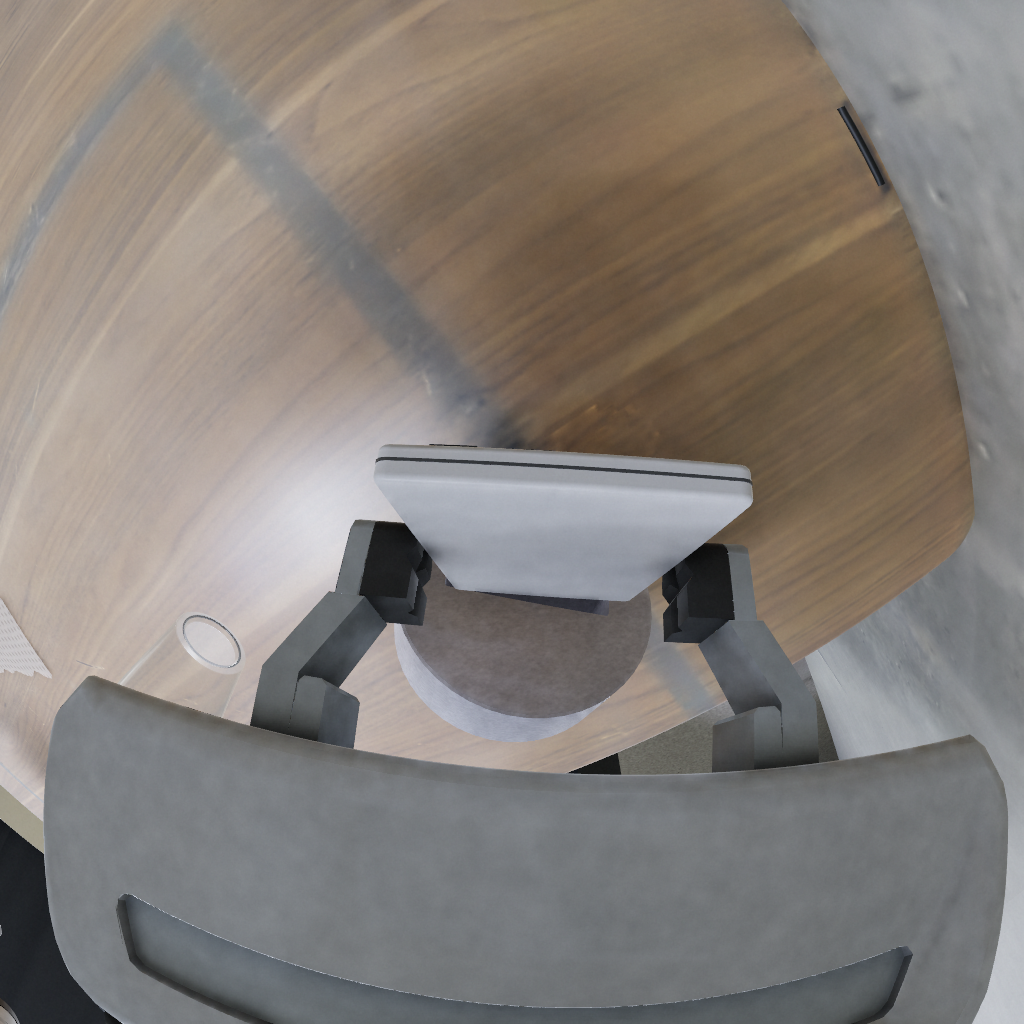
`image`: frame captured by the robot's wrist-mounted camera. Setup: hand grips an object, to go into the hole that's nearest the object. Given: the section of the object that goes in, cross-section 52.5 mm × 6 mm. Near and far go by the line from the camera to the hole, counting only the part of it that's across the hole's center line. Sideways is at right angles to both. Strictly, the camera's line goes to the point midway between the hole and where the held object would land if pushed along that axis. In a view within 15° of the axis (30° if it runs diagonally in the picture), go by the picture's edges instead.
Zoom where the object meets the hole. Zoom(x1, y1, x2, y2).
zoom(320, 120, 940, 740)
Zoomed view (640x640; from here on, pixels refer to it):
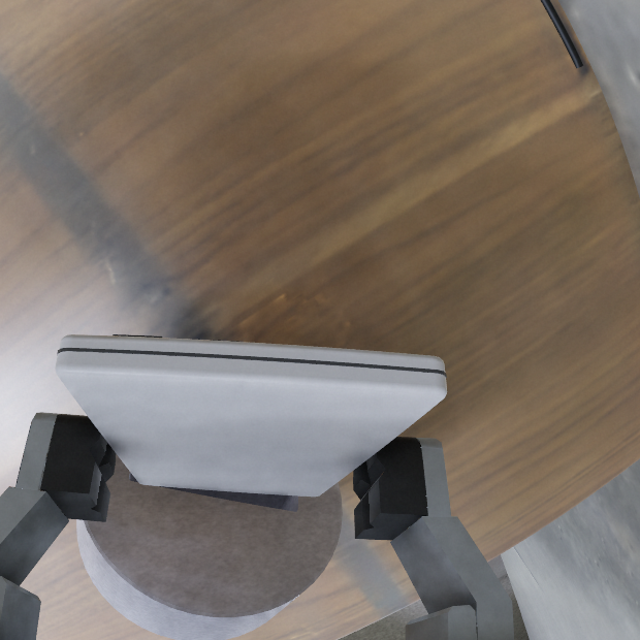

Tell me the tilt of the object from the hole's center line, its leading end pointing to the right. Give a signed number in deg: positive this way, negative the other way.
3

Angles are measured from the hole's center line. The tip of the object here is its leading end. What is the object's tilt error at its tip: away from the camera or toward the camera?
The tip is off by 22° away from the camera.

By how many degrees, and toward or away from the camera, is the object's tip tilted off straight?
22 degrees, away from the camera.

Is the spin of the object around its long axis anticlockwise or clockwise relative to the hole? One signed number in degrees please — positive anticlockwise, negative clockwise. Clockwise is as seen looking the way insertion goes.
3

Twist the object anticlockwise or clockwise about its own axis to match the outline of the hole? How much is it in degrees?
3° clockwise

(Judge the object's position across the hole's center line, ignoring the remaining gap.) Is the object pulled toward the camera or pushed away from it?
pulled

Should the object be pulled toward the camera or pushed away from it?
pushed
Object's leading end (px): (228, 482)
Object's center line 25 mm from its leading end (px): (234, 461)
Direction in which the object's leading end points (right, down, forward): [0.00, 0.34, 0.94]
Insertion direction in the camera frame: [-0.20, 0.62, 0.76]
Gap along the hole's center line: 22.0 mm
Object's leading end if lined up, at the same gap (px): (233, 446)
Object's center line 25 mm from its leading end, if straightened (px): (253, 431)
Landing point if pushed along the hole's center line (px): (211, 516)
